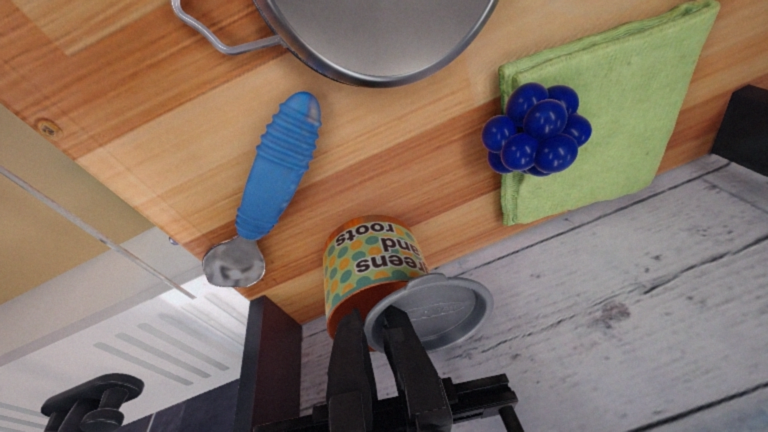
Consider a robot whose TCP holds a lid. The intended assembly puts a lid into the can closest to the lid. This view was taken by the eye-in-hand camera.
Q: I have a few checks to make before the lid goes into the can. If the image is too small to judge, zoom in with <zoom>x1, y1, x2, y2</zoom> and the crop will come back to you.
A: <zoom>220, 92, 560, 432</zoom>
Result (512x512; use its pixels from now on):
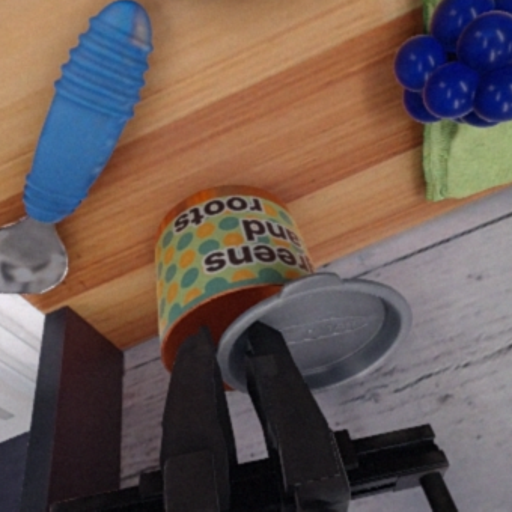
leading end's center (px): x=310, y=330
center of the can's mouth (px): x=250, y=343
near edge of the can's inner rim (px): x=231, y=291
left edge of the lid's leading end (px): x=232, y=351
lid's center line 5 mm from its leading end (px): x=314, y=343
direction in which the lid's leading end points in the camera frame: [-0.17, -0.63, 0.76]
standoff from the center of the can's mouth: 5.6 mm
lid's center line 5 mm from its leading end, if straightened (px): x=314, y=343
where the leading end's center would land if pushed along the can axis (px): x=305, y=316
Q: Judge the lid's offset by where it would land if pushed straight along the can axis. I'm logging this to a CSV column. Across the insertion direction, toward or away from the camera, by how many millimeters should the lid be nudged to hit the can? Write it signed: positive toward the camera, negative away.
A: -6.6
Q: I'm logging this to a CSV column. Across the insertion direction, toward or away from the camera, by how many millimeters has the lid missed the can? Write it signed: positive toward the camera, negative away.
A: 6.6
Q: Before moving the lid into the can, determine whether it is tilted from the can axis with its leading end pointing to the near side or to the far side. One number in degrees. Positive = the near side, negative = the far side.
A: 1
